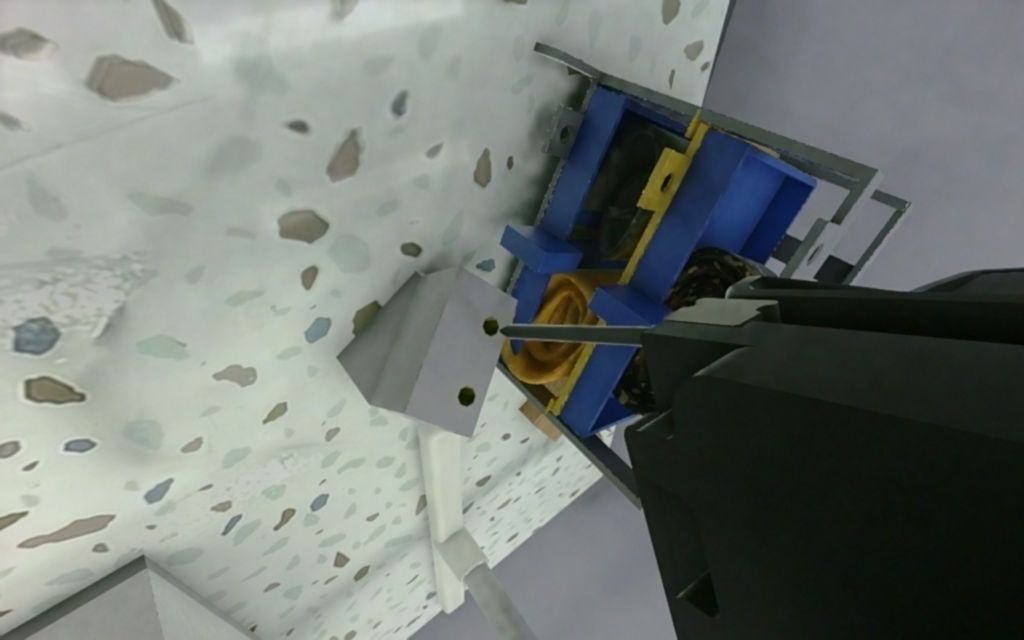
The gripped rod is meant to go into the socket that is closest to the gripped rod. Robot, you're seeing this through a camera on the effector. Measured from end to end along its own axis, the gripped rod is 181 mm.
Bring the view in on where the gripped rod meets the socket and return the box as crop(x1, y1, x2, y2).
crop(440, 280, 540, 380)
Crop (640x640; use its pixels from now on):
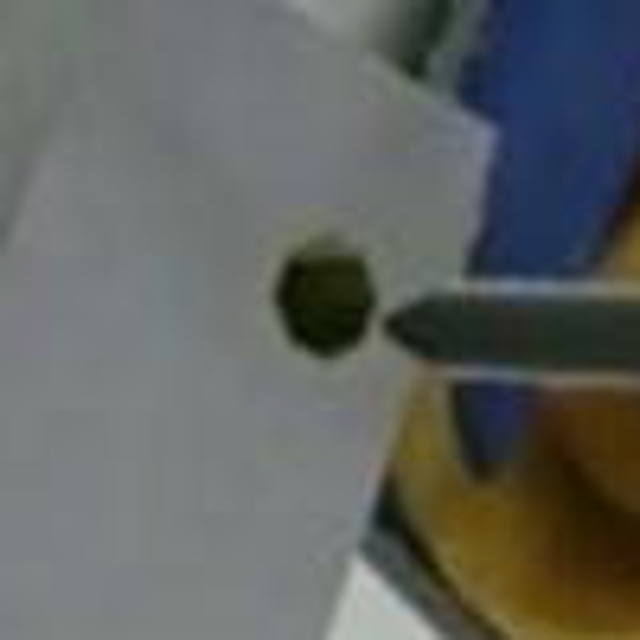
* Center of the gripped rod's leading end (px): x=389, y=326
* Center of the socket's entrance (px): x=326, y=297
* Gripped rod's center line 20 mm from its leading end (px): x=568, y=333
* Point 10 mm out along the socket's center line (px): x=403, y=292
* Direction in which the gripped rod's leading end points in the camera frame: [-0.62, 0.00, 0.79]
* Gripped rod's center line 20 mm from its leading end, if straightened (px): x=562, y=317
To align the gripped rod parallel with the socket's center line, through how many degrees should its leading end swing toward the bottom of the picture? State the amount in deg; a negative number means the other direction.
3
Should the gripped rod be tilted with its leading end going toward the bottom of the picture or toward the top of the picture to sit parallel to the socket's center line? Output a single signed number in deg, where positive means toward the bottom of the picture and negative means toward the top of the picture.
3
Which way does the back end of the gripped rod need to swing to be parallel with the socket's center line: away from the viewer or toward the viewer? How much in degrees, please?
Toward, 1 deg
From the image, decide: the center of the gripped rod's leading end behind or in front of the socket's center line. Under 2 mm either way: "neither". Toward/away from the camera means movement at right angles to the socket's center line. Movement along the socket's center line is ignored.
In front
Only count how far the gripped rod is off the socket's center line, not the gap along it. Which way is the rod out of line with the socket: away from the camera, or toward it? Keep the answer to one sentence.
It is out of line toward the camera.
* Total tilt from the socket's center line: 4 deg
